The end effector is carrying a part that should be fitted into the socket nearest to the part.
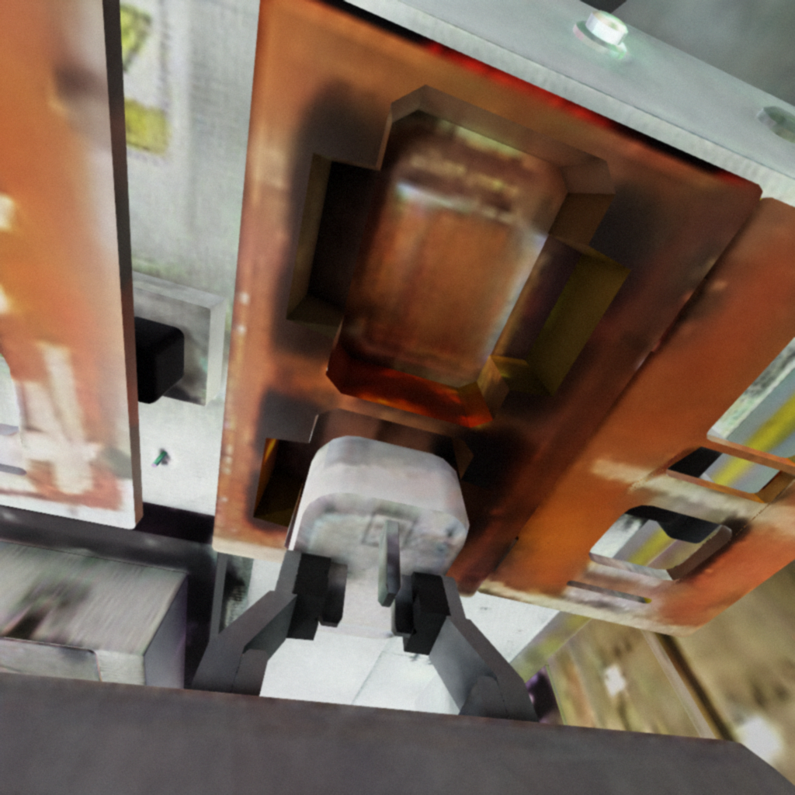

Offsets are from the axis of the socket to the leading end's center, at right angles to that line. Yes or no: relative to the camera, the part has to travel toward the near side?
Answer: Yes

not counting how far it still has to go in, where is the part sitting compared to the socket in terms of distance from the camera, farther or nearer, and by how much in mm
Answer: farther, 3.4 mm

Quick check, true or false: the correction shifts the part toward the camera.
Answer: True
